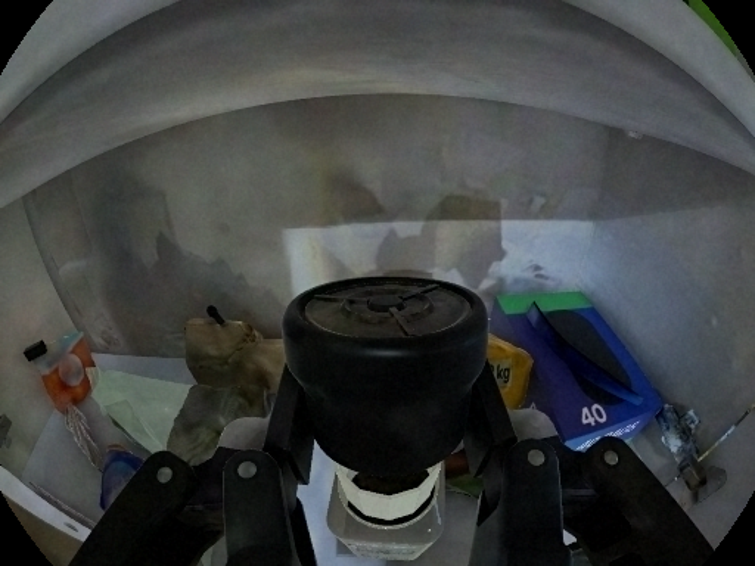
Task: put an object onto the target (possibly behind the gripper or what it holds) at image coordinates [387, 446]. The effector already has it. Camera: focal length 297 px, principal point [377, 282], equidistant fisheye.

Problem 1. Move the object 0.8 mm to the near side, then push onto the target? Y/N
No. That move goes the wrong way. Swing the object's upper end 16.8° to the near side, pivoting on its bottom. Shift the object 0.8 mm to the far side. Then slide it straight on.
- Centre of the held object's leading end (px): [389, 418]
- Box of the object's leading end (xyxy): [312, 377, 465, 477]
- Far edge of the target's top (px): [387, 401]
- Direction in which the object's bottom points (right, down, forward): [0.03, 0.96, 0.26]
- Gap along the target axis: 21.7 mm
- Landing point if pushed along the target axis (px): [389, 448]
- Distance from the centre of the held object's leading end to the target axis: 1.0 mm
